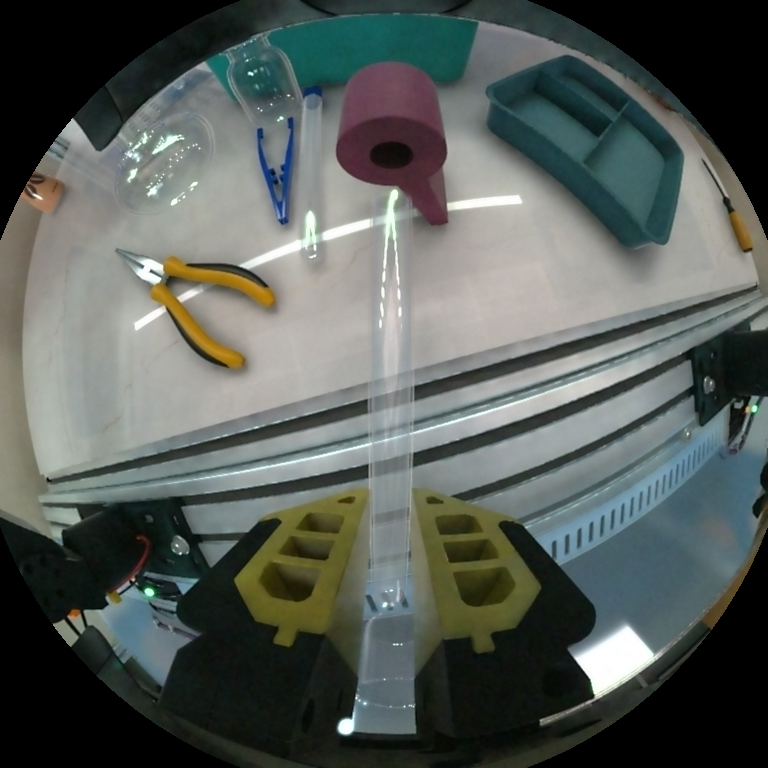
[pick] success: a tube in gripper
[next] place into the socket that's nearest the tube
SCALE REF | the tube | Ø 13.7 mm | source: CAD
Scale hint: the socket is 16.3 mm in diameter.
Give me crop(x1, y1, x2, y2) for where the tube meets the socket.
crop(280, 50, 540, 310)
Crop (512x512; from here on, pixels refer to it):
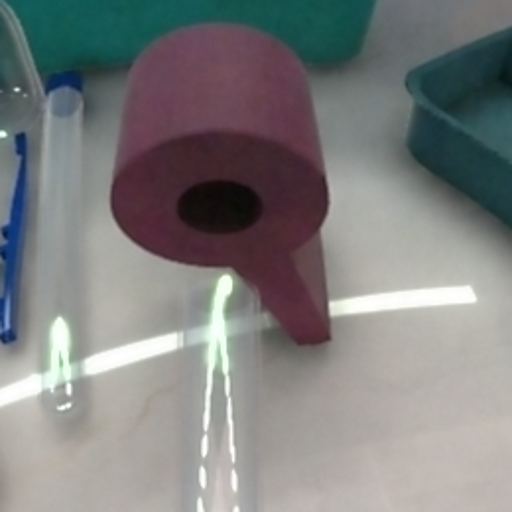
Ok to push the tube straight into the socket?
Yes. It's lined up and straight, so guide it straight in.
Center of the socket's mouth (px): (219,208)
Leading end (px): (218,295)
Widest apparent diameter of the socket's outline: 87 px
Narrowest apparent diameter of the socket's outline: 54 px
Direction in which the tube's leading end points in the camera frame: [0.00, -1.00, -0.05]
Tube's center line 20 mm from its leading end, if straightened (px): (218,395)
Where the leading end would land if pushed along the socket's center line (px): (217,206)
